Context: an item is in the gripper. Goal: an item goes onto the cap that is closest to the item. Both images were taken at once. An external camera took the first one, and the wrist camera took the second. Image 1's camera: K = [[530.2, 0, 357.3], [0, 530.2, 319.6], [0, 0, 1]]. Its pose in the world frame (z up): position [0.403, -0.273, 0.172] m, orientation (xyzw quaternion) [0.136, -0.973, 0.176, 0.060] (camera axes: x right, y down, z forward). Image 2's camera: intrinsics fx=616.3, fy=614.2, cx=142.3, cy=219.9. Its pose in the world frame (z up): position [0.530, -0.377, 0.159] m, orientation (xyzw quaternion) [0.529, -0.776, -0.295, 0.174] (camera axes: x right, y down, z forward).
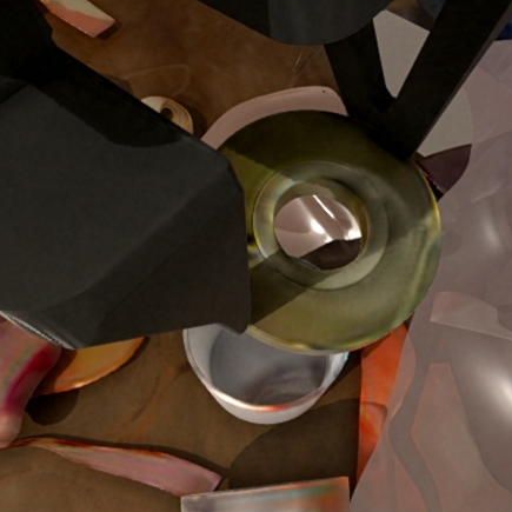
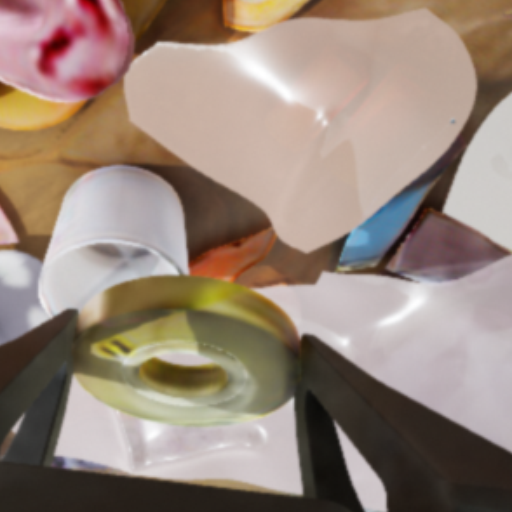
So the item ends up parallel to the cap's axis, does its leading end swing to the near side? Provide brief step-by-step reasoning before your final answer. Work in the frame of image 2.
If it were straight, the item would be seen about 51° from end-on
It's seen about 58° from end-on
Its back end leans 58 - 51 = 7° to the far side, so its leading end points to the near side
So: no
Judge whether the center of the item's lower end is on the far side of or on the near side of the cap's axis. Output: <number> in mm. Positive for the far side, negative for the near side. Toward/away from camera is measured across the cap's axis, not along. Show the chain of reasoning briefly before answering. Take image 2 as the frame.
Image 2: leading end at (185, 342), cap at (114, 296)
Image 1: leading end at (316, 238), cap at (269, 326)
Let g be the gap along the axis, d the offset away from image 2's camera, and s the offset to the right in image 2
s ≈ 20.0 mm
In image 2 it looks 10.1 mm out along the axis: 0.73 g + 0.68 d - 0.05 s = 10.1
In image 1 it looks 21.9 mm out along the axis: 0.31 g - 0.6 d + 0.73 s = 21.9
Solving: g = 17.9 mm, d = -2.9 mm
So: -2.9
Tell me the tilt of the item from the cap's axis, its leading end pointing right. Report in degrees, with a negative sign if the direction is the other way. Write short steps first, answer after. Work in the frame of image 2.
Leading end at (185, 342)
10 mm back along its center line: (183, 377)
If it were straight, that would be at (186, 374)
The difference has a component of 2.5 px left
At about 4.04 px/mm, that's 2.5 / 4.04 = 0.6 mm
Its back end leans asin(0.6 / 10) = 3° that way, so its leading end points right
So: 3
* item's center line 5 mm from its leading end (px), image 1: (319, 230)
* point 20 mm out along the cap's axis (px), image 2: (108, 352)
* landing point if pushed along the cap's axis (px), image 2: (184, 293)
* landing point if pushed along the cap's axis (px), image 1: (310, 268)
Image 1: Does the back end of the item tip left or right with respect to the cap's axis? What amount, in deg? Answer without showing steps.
right, 4°
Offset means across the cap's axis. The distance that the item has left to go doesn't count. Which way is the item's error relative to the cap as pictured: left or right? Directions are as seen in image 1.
Right
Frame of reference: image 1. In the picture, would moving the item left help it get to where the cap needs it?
Yes
